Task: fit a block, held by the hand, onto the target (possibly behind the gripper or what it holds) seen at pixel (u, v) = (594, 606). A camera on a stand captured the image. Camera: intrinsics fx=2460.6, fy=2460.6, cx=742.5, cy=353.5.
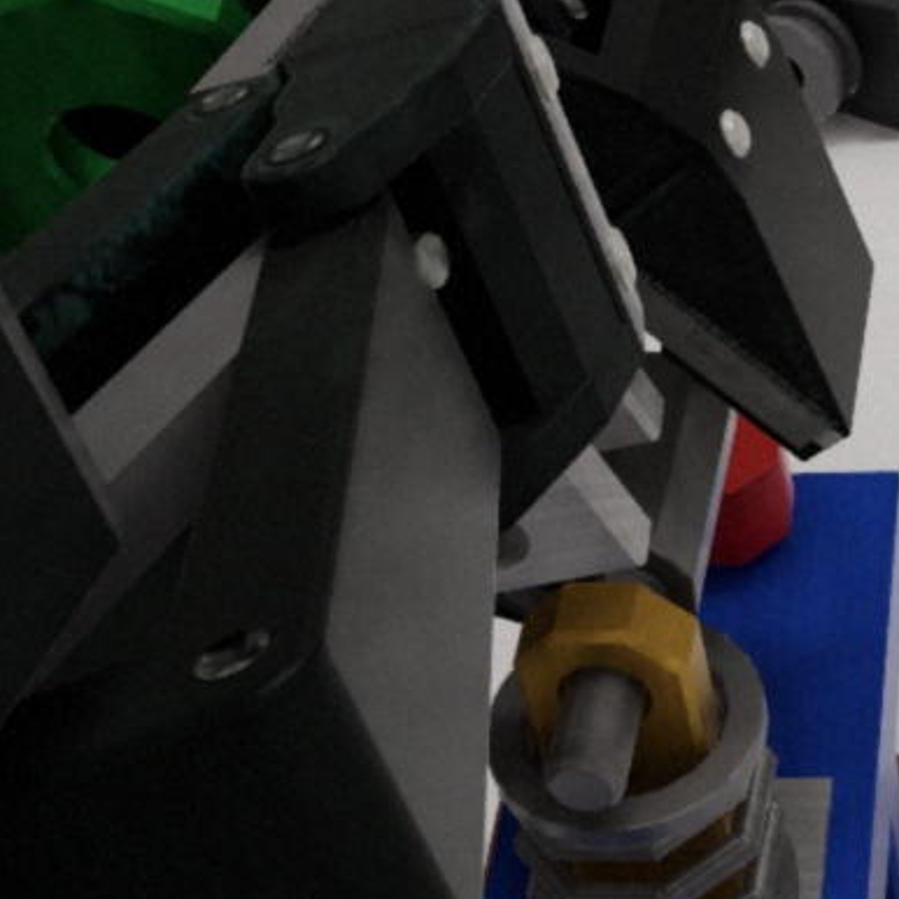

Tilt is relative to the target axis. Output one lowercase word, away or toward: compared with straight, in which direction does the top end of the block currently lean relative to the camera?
toward
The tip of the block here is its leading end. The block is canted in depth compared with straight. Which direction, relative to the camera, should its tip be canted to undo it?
Toward the camera
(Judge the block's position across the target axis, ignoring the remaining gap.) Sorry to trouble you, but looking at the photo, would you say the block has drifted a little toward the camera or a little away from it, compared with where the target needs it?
toward
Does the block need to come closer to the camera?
No.
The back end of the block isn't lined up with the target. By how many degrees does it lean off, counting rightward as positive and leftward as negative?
-17°
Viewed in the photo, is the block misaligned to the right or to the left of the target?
Left
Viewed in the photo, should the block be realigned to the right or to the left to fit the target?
Right
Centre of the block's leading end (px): [534, 506]
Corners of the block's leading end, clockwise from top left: [429, 448], [668, 397], [650, 569], [399, 615]
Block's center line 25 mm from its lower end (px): [405, 349]
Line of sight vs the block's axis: 45°
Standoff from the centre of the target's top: 15.7 mm
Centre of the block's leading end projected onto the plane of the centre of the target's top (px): [564, 618]
